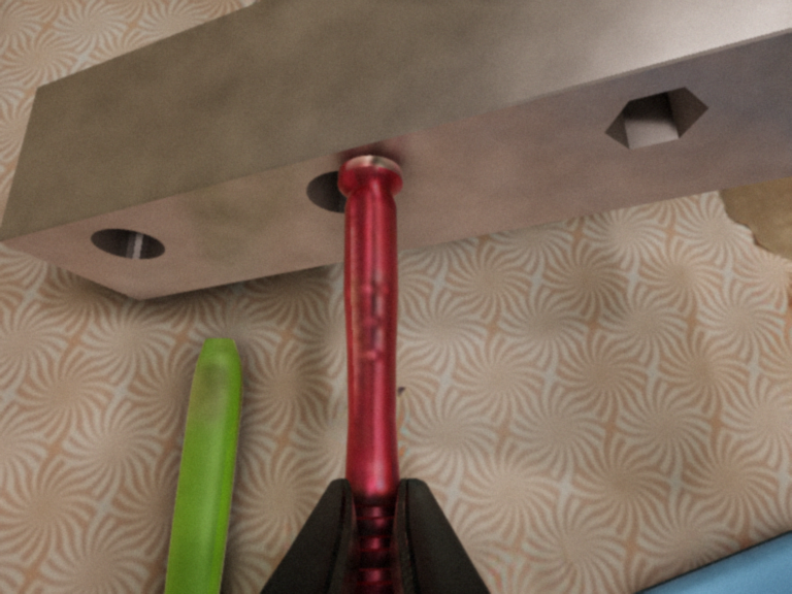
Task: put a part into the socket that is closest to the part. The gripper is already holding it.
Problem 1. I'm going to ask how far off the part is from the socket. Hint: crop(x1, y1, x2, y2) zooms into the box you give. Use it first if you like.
crop(270, 70, 600, 400)
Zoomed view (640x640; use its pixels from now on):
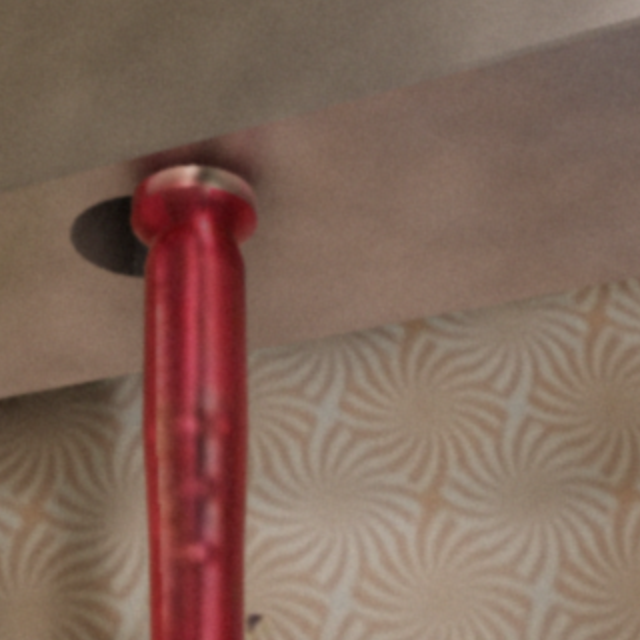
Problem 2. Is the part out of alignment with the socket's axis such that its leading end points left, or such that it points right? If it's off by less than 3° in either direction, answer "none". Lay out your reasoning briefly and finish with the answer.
Leading end at (194, 196)
30 mm back along its center line: (195, 454)
If it were straight, that would be at (195, 457)
The difference has a component of 0.4 px right
At about 10.25 px/mm, that's 0.4 / 10.25 = 0.0 mm
Its back end leans asin(0.0 / 30) = 0° that way
=> none
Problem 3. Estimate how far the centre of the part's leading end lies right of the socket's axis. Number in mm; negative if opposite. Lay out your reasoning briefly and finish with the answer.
Leading end at (194, 196), socket at (148, 239)
Gap along the axis ≈ 0.8 mm
Pushed straight in, it lands at (194, 189)
Its miss has a component of 45.3 px right
Scale that way ≈ 8.92 px/mm
Offset = 45.3 / 8.92 = 5.1 mm
=> +5.1
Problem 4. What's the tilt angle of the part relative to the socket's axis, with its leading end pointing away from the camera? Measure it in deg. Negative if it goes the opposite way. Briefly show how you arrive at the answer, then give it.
Leading end at (194, 196)
30 mm back along its center line: (195, 454)
If it were straight, that would be at (195, 457)
The difference has a component of 3.0 px towards the camera
At about 3.56 px/mm, that's 3.0 / 3.56 = 0.8 mm
Its back end leans asin(0.8 / 30) = 2° that way, so its leading end points away from the camera
=> +2
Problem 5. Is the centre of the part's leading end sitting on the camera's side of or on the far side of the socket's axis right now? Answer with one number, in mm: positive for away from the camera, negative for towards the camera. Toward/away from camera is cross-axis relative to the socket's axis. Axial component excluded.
-10.2
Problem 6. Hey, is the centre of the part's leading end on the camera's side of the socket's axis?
yes
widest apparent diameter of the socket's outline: 157 px
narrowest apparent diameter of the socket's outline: 83 px
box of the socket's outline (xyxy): [70, 194, 226, 278]
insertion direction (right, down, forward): [-0.02, -0.93, 0.36]
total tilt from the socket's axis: 2°
